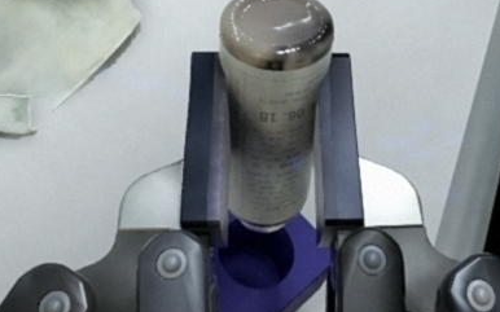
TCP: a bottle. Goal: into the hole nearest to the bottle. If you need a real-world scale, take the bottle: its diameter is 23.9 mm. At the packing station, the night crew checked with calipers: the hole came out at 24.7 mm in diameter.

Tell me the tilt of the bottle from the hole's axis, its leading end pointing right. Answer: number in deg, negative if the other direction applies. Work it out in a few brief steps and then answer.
Leading end at (264, 207)
50 mm back along its center line: (273, 85)
If it were straight, that would be at (311, 93)
The difference has a component of 37.9 px left
At about 4.38 px/mm, that's 37.9 / 4.38 = 8.7 mm
Its rear end leans asin(8.7 / 50) = 10° that way, so its leading end points right
Answer: +10
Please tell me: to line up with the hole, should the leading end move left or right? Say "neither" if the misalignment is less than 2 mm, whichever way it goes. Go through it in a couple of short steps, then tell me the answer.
Leading end at (264, 207), hole at (256, 250)
Gap along the axis ≈ 23.2 mm
Pushed straight in, it lands at (248, 245)
Its miss has a component of 9.2 px left
Scale that way ≈ 3.17 px/mm
Offset = 9.2 / 3.17 = 2.9 mm
Answer: right
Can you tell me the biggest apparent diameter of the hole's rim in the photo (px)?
78
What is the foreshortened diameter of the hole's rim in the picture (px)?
72
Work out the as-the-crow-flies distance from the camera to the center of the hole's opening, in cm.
18.8 cm
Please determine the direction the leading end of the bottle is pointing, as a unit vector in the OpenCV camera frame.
[-0.09, 0.72, 0.69]
